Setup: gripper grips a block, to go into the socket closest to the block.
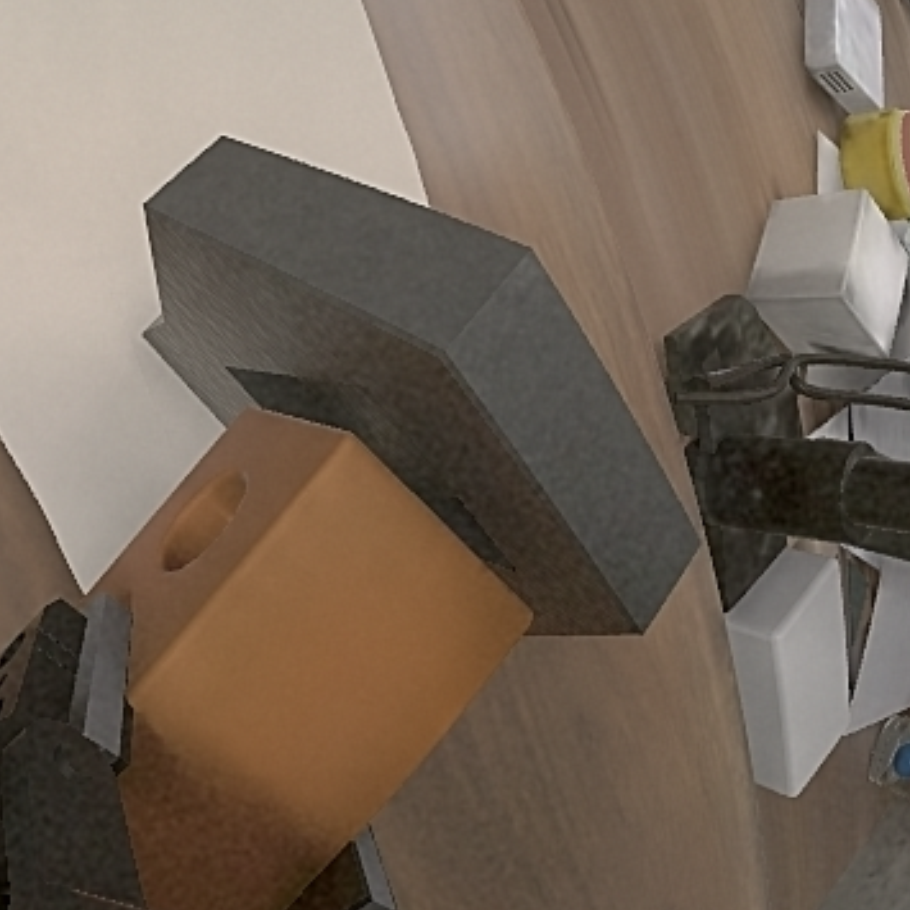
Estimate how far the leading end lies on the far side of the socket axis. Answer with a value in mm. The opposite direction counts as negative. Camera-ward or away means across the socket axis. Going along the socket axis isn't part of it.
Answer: -11
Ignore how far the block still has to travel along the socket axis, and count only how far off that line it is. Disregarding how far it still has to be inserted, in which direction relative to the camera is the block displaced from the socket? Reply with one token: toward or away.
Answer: toward
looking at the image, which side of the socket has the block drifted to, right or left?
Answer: right
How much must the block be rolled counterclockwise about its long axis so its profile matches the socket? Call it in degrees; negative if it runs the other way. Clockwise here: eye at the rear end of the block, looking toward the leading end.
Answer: -7
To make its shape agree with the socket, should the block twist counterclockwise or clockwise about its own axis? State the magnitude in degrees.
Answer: 7° clockwise
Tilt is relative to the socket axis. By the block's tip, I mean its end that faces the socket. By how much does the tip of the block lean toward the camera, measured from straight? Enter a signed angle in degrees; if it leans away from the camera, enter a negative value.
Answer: 5°
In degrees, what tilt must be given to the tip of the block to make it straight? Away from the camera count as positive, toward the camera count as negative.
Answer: +5°
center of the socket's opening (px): (357, 461)
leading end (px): (377, 498)
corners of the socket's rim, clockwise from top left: (223, 366), (369, 386), (517, 572), (350, 507)
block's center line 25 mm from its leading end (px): (277, 613)
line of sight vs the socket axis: 75°
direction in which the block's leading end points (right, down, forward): [0.65, -0.73, 0.20]
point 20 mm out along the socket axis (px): (284, 544)
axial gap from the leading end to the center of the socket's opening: 6 mm
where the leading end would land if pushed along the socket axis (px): (398, 473)
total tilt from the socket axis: 5°
